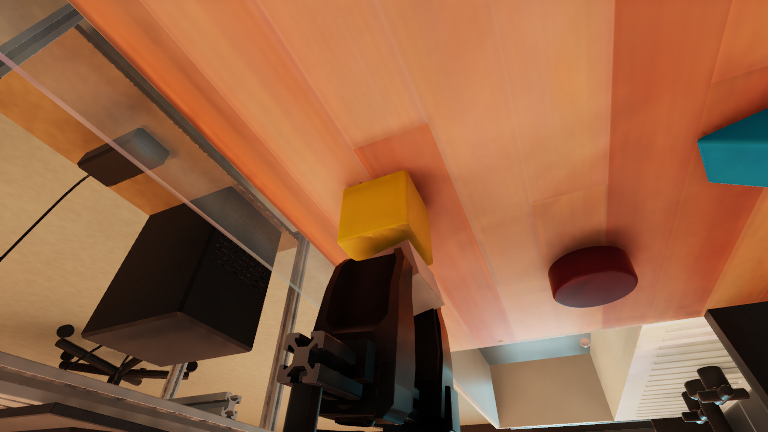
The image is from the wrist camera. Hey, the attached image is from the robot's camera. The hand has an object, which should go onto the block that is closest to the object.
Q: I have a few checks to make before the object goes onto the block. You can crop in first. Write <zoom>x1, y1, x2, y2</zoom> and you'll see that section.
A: <zoom>300, 180, 460, 340</zoom>
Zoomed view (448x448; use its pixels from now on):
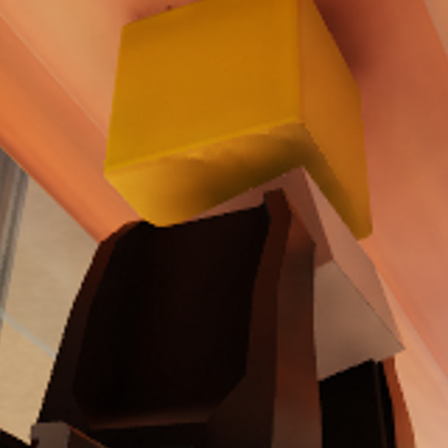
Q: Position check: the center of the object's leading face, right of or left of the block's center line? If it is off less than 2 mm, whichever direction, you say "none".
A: none
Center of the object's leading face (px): (246, 260)
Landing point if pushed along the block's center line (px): (246, 220)
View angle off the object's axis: 58°
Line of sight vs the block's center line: 56°
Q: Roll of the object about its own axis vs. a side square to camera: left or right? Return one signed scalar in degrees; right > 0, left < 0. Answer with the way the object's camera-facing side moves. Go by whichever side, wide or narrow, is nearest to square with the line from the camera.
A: -16
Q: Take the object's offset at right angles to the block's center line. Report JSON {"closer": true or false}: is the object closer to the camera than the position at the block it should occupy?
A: {"closer": false}
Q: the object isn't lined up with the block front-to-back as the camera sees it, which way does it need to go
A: forward, toward the camera
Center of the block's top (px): (242, 209)
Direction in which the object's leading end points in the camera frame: [-0.22, -0.72, 0.66]
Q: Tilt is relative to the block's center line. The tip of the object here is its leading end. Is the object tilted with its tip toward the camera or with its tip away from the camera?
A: It's tilted 2° with its tip away from the camera.
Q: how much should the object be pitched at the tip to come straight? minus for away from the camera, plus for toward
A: +2°
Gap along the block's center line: 6.6 mm
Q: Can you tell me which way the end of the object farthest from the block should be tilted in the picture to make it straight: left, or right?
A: Left
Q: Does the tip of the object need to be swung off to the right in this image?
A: Yes.
